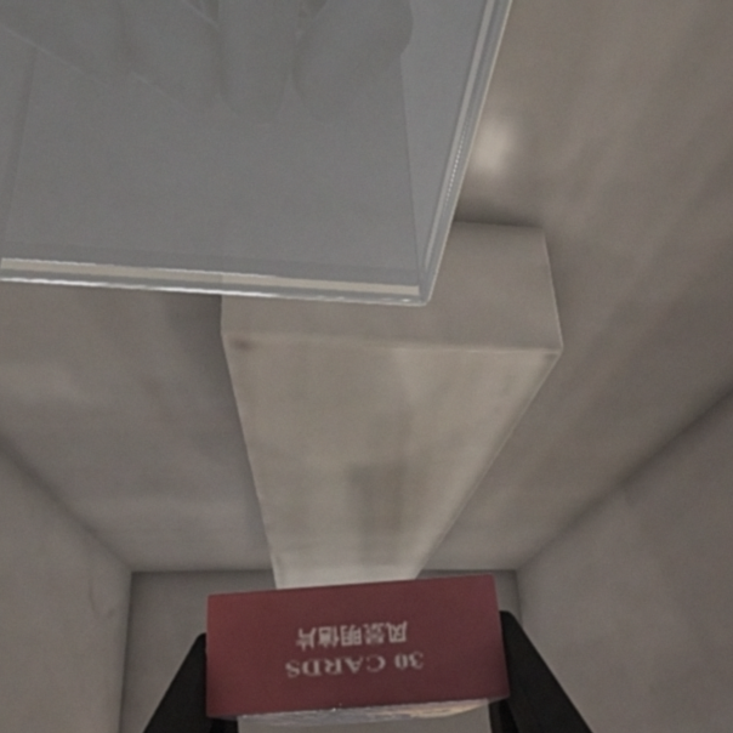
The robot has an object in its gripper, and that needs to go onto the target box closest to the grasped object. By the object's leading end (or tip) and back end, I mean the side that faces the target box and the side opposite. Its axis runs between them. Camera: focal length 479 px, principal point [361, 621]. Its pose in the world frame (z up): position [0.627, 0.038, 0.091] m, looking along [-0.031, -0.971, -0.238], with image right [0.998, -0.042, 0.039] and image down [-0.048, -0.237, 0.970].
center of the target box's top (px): [357, 536]
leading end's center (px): [358, 629]
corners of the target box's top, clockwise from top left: [216, 331], [570, 349], [402, 602], [279, 603]
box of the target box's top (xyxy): [216, 331, 570, 603]
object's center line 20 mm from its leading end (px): [363, 705]
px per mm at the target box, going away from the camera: 1.4
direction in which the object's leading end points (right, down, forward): [-0.06, -0.97, 0.24]
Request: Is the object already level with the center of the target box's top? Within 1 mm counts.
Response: no
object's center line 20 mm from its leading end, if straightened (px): [361, 705]
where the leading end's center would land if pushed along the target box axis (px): [354, 521]
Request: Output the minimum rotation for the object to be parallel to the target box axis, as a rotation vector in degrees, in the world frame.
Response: [0, -1, 0]
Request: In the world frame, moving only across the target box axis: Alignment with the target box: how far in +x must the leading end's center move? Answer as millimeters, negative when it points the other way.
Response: 0
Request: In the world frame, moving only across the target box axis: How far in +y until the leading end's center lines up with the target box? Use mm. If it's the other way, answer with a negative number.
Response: -10
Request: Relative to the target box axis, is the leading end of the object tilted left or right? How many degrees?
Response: left, 1°
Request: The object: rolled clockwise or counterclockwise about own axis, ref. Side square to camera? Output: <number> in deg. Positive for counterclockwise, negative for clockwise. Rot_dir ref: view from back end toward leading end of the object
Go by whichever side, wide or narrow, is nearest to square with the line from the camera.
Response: 2
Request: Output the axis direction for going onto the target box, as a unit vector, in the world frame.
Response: [0.00, 0.00, -1.00]
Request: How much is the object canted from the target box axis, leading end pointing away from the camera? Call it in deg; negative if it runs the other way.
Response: 0
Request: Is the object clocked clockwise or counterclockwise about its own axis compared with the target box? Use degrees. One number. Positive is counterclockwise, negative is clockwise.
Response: 8
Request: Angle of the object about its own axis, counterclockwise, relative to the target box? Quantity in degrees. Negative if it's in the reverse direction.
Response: 8
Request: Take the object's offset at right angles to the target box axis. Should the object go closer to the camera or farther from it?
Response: Farther
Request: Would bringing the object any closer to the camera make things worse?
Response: Yes
